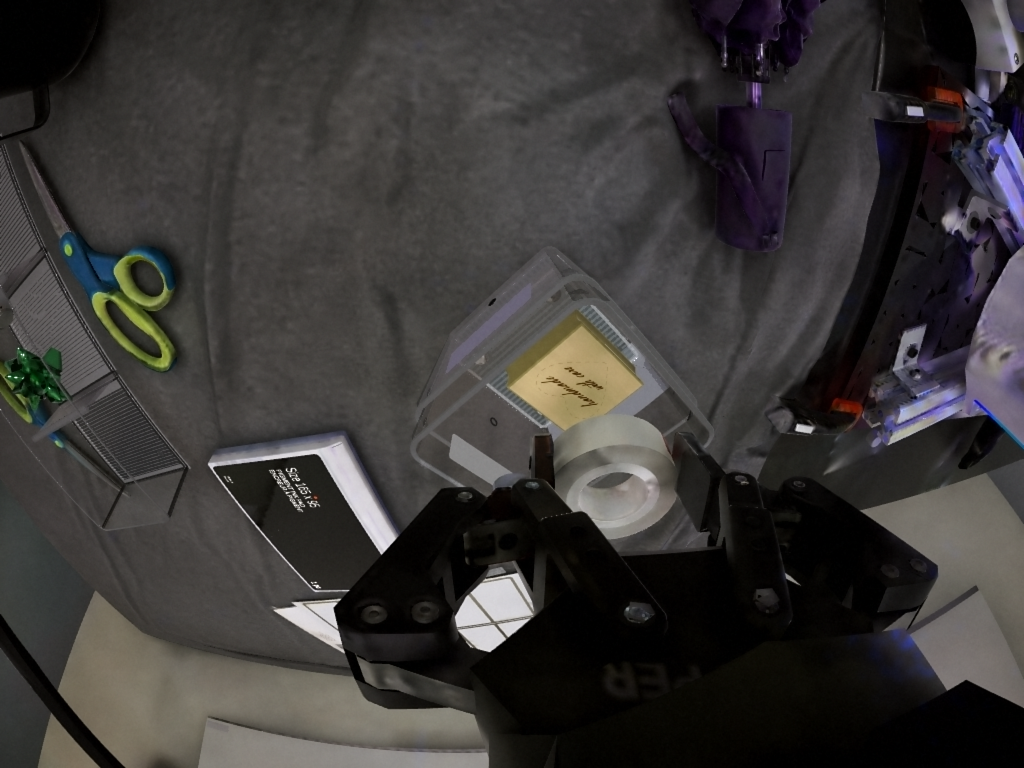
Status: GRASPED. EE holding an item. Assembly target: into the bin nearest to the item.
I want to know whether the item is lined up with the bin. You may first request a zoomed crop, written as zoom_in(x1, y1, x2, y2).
zoom_in(230, 50, 850, 670)
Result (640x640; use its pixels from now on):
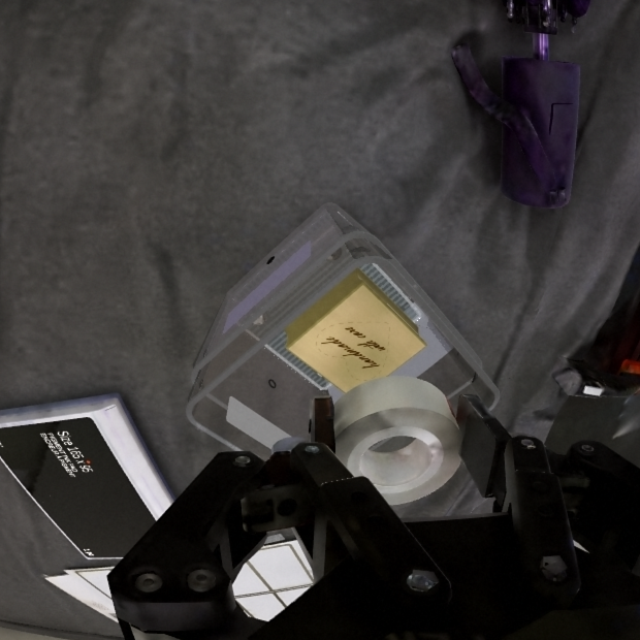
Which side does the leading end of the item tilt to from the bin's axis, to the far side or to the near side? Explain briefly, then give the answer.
Leading end at [388, 428]
10 mm back along its center line: [392, 445]
If it were straight, that would be at [394, 446]
The difference has a component of 1.4 px to the near side
At about 1.6 px/mm, that's 1.4 / 1.6 = 0.9 mm
Its back end leans asin(0.9 / 10) = 5° that way, so its leading end points to the far side
=> Far side
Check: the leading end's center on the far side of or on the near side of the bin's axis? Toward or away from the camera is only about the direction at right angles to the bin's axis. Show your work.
Leading end at [388, 428], bin at [352, 409]
Gap along the axis ≈ 5.7 mm
Pushed straight in, it lands at [385, 418]
Its miss has a component of 17.9 px to the far side
Scale that way ≈ 1.69 px/mm
Offset = 17.9 / 1.69 = 10.6 mm
=> Far side
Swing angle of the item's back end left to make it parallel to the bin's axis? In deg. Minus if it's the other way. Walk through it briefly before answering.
Leading end at [388, 428]
10 mm back along its center line: [392, 445]
If it were straight, that would be at [394, 446]
The difference has a component of 1.6 px left
At about 2.56 px/mm, that's 1.6 / 2.56 = 0.6 mm
Its back end leans asin(0.6 / 10) = 3° that way, so its leading end points right
=> -3
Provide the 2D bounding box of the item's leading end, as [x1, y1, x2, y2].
[323, 375, 451, 472]
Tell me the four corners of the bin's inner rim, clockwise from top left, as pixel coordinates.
[183, 414], [373, 254], [500, 400], [337, 505]
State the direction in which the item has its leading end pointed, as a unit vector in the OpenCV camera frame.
[0.02, -0.53, 0.85]
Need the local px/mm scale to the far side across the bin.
1.8
